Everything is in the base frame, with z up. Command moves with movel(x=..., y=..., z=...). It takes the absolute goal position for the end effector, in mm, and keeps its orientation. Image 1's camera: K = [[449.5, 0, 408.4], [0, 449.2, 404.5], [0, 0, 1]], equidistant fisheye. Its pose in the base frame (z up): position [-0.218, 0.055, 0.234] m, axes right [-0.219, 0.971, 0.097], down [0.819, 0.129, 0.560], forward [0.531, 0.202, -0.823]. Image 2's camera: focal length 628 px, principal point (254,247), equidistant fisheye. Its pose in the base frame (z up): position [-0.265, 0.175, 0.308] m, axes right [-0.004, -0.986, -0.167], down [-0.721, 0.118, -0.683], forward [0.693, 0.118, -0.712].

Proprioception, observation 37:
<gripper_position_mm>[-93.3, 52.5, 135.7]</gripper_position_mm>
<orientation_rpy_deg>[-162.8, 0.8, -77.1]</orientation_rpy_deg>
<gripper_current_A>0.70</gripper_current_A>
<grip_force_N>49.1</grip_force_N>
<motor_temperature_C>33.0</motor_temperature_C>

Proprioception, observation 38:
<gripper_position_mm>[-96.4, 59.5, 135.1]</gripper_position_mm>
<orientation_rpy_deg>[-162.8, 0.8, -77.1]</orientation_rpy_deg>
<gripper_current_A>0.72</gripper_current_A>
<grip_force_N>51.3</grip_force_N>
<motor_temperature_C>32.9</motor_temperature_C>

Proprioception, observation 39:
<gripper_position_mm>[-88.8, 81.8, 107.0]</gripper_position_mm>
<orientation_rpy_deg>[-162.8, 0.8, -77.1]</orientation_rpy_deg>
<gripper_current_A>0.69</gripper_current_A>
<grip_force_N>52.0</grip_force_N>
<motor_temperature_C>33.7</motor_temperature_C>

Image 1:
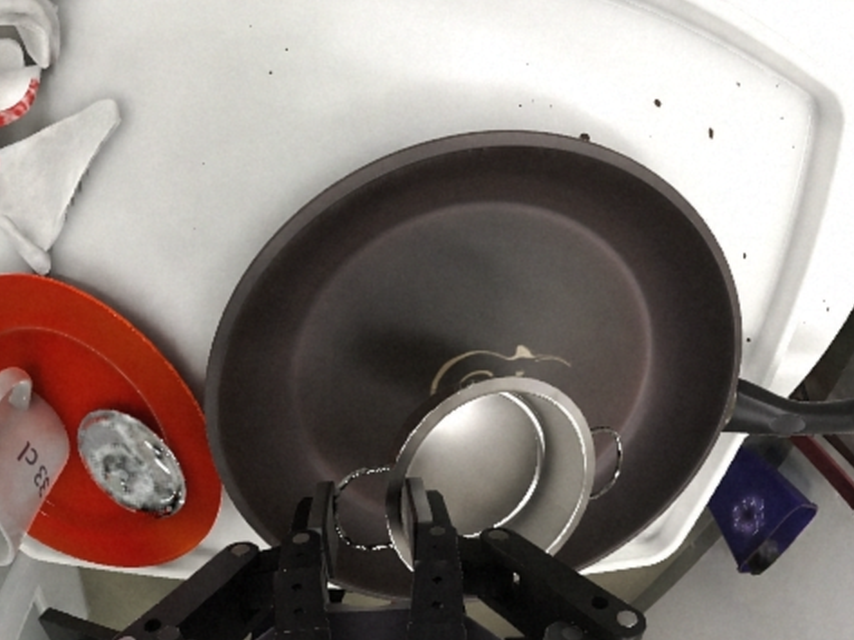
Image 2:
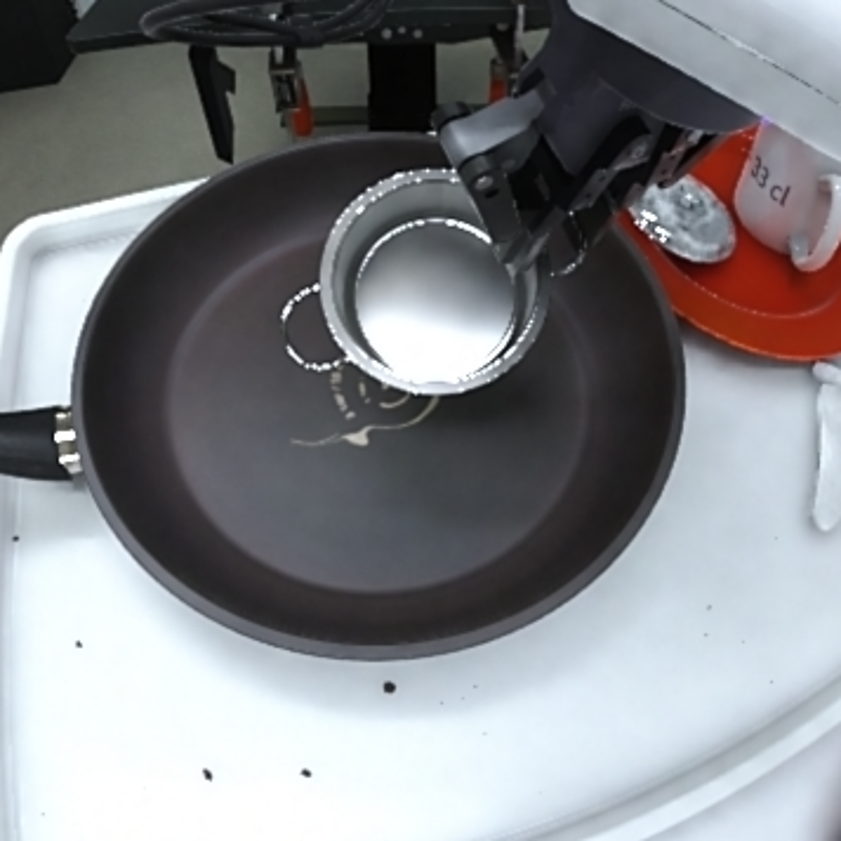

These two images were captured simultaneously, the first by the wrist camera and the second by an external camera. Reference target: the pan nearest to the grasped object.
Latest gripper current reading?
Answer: 0.69 A
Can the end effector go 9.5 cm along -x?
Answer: movel(x=-183.8, y=81.8, z=107.0)
